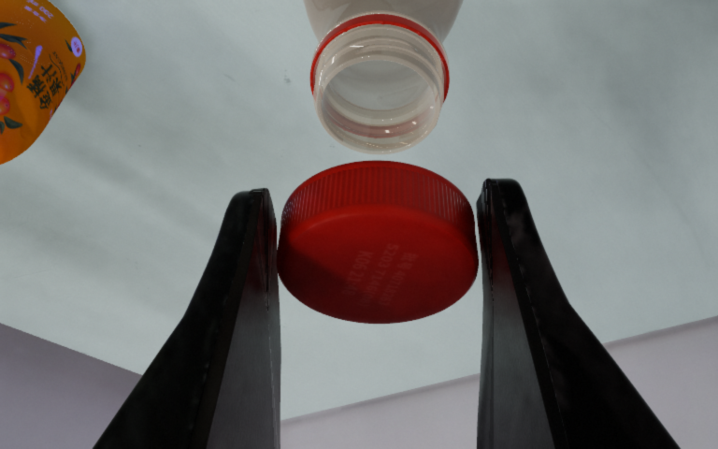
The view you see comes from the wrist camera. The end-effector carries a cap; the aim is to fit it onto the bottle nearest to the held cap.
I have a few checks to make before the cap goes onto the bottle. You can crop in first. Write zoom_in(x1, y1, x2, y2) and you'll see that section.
zoom_in(160, 0, 600, 440)
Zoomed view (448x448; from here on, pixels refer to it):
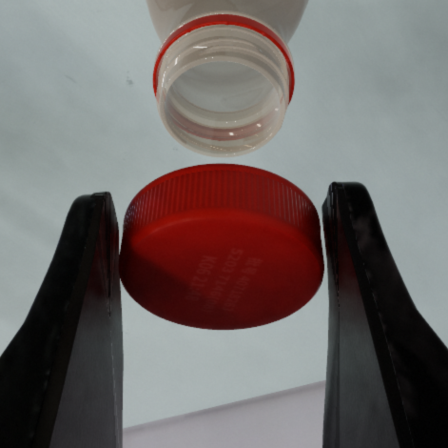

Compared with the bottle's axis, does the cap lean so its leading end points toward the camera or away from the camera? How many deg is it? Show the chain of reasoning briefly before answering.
Leading end at (221, 234)
10 mm back along its center line: (220, 274)
If it were straight, that would be at (219, 275)
The difference has a component of 0.6 px toward the camera
At about 2.84 px/mm, that's 0.6 / 2.84 = 0.2 mm
Its tail end leans asin(0.2 / 10) = 1° that way, so its leading end points away from the camera
Answer: 1° away

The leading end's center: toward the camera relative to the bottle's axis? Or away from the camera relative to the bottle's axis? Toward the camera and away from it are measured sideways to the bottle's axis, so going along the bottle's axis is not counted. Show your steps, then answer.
Leading end at (221, 234), bottle at (221, 112)
Gap along the axis ≈ 46.4 mm
Pushed straight on, it lands at (226, 94)
Its miss has a component of 17.9 px toward the camera
Scale that way ≈ 3.05 px/mm
Offset = 17.9 / 3.05 = 5.9 mm
Answer: Toward

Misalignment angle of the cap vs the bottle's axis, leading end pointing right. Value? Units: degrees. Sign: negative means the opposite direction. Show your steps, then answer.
Leading end at (221, 234)
10 mm back along its center line: (220, 274)
If it were straight, that would be at (219, 275)
The difference has a component of 1.1 px right
At about 5.15 px/mm, that's 1.1 / 5.15 = 0.2 mm
Its tail end leans asin(0.2 / 10) = 1° that way, so its leading end points left
Answer: -1
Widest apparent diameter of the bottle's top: 126 px
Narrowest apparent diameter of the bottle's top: 101 px
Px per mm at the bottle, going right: 3.7
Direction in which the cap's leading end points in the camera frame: [0.03, -0.77, 0.64]
